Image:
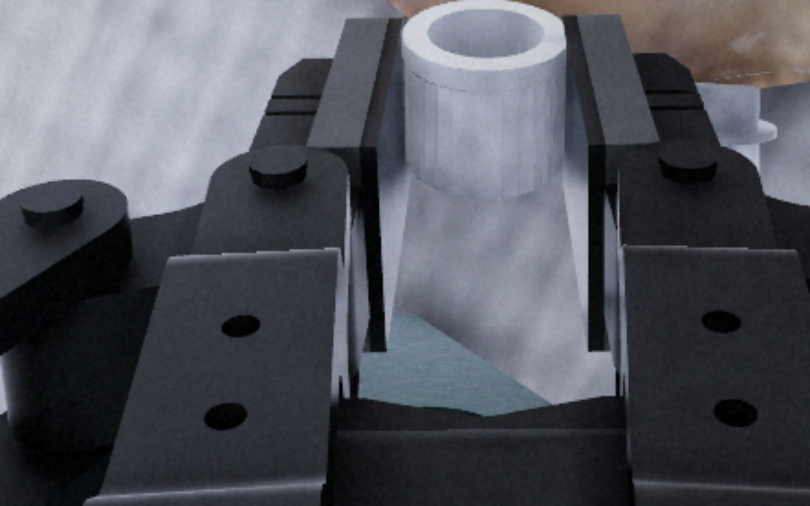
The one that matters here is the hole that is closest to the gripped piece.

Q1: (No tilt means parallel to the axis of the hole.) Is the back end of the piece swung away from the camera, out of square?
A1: No

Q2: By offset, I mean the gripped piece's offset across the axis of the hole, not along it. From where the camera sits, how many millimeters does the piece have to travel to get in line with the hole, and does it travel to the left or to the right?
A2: 7.0 mm, to the left

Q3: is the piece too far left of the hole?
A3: no
